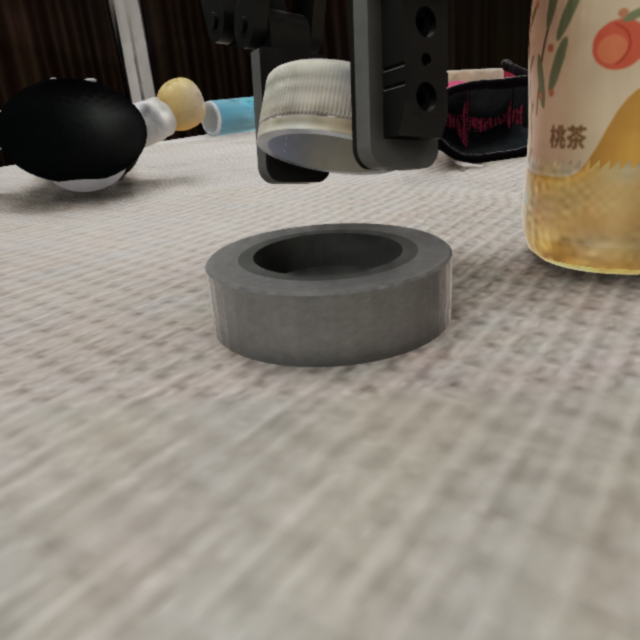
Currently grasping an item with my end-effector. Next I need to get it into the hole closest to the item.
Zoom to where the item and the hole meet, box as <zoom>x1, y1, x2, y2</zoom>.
<zoom>170, 10, 450, 290</zoom>
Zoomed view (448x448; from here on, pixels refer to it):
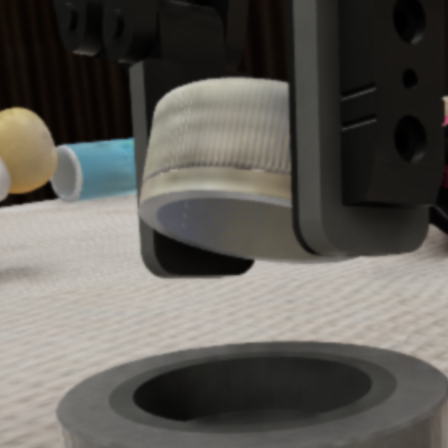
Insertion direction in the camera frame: [0.06, 0.92, 0.38]
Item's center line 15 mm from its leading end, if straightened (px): (250, 137)
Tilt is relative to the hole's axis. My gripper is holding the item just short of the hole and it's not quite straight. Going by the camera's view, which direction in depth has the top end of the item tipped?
Away from the camera
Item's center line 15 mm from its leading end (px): (268, 143)
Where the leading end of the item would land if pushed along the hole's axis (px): (264, 380)
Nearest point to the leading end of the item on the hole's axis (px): (242, 235)
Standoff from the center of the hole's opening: 26 mm
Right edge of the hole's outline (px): (371, 379)
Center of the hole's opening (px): (252, 386)
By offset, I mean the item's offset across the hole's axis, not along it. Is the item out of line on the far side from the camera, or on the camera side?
On the far side from the camera, 4 mm.
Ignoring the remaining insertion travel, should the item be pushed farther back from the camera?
No.
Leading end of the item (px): (255, 231)
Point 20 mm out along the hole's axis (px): (245, 271)
